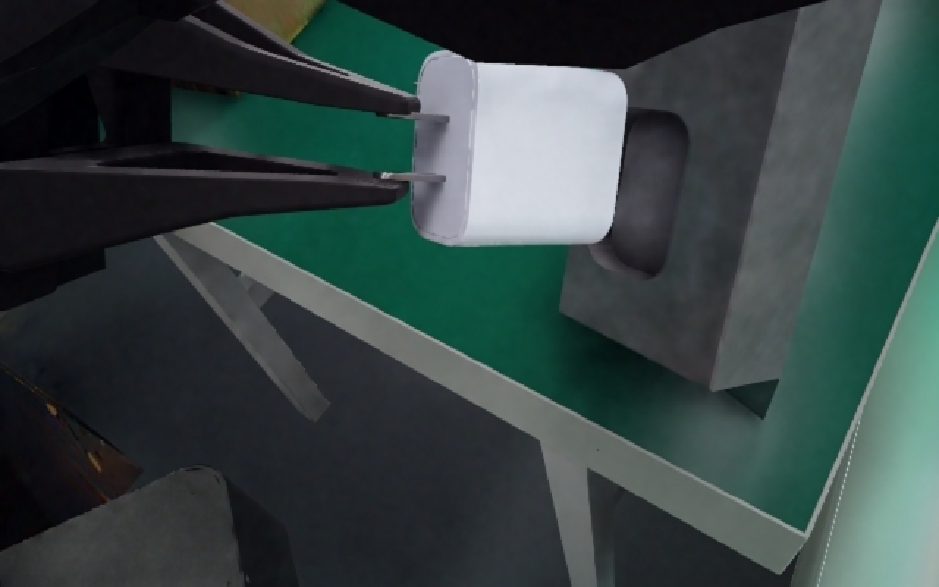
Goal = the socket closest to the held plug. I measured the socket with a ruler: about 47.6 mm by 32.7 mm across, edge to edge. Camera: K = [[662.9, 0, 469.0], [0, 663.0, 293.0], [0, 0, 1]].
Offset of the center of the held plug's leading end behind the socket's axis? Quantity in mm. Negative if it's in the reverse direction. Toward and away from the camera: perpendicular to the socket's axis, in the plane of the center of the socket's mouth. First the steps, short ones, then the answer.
Leading end at [584, 159], socket at [633, 194]
Gap along the axis ≈ 25.7 mm
Pushed straight in, it lands at [654, 163]
Its miss has a component of 18.5 px toward the viewer
Scale that way ≈ 2.64 px/mm
Offset = 18.5 / 2.64 = 7.0 mm
Final answer: -7.0
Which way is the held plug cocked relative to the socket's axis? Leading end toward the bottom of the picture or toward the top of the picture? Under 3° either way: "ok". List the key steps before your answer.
Leading end at [584, 159]
50 mm back along its center line: [410, 146]
If it were straight, that would be at [409, 147]
The difference has a component of 1.1 px toward the top of the picture
At about 4.74 px/mm, that's 1.1 / 4.74 = 0.2 mm
Its back end leans asin(0.2 / 50) = 0° that way
Final answer: ok
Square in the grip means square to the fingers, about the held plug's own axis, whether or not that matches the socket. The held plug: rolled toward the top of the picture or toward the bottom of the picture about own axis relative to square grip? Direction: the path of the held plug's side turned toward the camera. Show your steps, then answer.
Across its leading end, its midline runs from [575, 240] to [594, 73]
Square in the fingers, that would run from [570, 238] to [600, 73]
So it's rolled about 6° toward the top of the picture
Final answer: Up
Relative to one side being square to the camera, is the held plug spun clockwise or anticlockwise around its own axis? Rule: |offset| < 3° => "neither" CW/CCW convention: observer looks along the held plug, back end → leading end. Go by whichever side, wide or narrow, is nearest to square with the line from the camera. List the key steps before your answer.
Across its leading end, its midline runs from [575, 240] to [594, 73]
Square to the camera, that would run from [575, 240] to [593, 73]
So it's rolled about 1° clockwise
Final answer: neither
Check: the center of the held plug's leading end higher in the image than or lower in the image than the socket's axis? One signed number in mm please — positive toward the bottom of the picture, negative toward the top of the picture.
-8.7
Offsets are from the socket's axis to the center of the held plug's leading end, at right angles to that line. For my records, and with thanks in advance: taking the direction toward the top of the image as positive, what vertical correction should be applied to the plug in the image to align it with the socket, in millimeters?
-8.7 mm
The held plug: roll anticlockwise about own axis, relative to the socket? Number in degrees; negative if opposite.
5
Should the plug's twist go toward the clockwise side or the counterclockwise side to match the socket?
clockwise
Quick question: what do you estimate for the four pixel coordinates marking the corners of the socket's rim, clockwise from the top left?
[609, 104], [695, 113], [659, 289], [583, 259]
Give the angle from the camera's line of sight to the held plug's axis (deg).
48°
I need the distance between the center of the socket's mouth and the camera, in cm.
19.8 cm
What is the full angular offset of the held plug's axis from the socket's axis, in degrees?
1°
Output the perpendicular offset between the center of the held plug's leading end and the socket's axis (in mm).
11.1 mm
